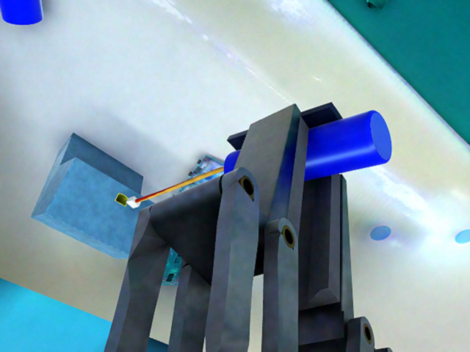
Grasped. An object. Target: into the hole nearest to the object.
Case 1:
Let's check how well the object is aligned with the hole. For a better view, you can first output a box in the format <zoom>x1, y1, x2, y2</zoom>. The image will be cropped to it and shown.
<zoom>90, 160, 190, 260</zoom>
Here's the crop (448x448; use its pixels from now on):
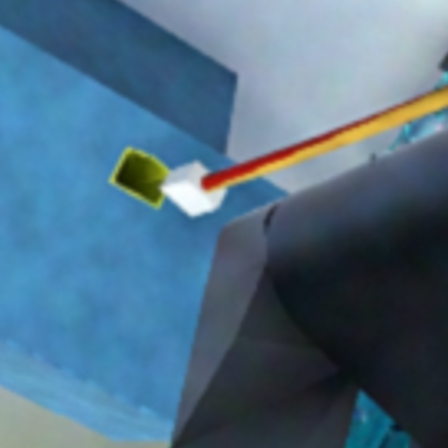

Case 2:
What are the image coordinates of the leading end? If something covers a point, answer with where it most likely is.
[180, 192]

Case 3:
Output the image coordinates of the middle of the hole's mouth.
[143, 175]

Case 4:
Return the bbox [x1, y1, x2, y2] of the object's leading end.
[158, 167, 202, 217]

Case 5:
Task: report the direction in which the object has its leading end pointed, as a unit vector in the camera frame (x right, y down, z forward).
[-0.75, 0.19, 0.63]

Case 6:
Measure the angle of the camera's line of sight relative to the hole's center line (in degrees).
25.0 degrees

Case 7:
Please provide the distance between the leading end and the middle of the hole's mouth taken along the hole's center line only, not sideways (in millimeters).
5.5 mm

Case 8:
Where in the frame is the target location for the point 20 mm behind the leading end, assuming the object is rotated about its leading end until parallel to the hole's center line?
[256, 175]

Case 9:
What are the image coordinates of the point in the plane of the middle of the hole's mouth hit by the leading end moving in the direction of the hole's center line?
[161, 196]

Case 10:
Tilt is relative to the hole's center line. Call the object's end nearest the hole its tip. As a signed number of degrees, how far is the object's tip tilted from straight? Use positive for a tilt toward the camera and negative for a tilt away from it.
+11.6°

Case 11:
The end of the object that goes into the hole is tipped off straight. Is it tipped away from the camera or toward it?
toward

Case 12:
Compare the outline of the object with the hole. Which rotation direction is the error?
Clockwise

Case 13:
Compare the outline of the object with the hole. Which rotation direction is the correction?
Counterclockwise

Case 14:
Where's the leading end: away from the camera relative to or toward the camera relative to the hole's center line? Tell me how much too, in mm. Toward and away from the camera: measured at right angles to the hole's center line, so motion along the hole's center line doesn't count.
Away, 1.7 mm

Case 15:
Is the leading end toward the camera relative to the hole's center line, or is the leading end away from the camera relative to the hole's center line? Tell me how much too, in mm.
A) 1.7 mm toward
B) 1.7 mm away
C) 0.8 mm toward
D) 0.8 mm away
B

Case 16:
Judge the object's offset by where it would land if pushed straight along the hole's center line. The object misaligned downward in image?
Yes
